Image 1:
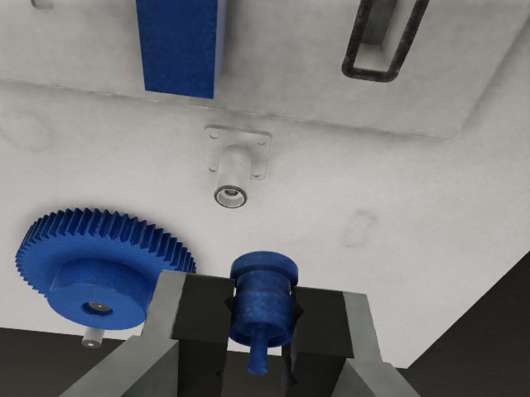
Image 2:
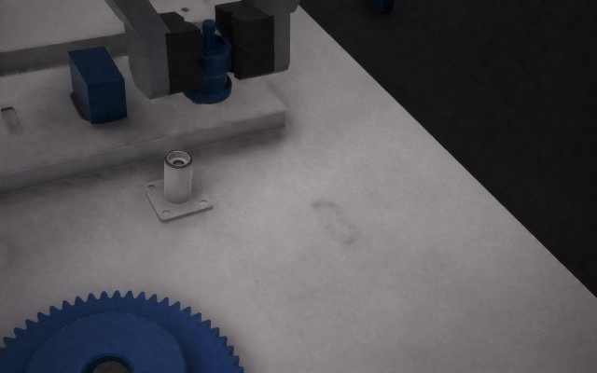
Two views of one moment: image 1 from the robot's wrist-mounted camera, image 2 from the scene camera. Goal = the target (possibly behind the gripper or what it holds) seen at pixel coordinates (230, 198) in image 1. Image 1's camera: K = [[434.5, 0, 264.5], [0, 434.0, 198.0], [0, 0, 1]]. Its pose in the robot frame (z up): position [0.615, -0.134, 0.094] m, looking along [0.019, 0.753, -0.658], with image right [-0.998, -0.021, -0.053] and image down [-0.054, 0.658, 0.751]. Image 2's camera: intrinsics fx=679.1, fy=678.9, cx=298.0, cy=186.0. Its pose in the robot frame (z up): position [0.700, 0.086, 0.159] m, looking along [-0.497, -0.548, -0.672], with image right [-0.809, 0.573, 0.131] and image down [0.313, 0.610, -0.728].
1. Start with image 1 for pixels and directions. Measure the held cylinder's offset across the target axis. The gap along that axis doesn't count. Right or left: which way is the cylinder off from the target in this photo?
It's off to the right.
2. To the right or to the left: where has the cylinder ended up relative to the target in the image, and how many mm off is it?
To the right, 9.5 mm
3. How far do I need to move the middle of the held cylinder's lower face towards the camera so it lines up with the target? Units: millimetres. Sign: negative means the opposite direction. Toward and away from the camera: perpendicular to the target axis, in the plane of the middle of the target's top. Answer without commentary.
-2.4
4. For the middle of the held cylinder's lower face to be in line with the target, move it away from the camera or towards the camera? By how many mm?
Away, 2.4 mm
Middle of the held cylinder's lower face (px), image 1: x=264, y=268
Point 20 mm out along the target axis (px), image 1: x=220, y=266
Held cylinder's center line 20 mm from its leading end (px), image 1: x=258, y=361
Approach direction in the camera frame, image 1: [0.05, -0.75, 0.66]
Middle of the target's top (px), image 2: x=178, y=158
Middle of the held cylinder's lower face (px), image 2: x=206, y=90
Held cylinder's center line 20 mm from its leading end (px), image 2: x=209, y=29
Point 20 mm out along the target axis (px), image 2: x=179, y=104
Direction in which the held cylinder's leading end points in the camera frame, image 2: [-0.13, 0.73, 0.67]
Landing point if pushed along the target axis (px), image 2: x=203, y=145
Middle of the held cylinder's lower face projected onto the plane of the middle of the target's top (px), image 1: x=269, y=195
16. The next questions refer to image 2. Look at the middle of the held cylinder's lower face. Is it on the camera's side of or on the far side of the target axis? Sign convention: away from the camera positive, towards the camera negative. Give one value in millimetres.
6.3
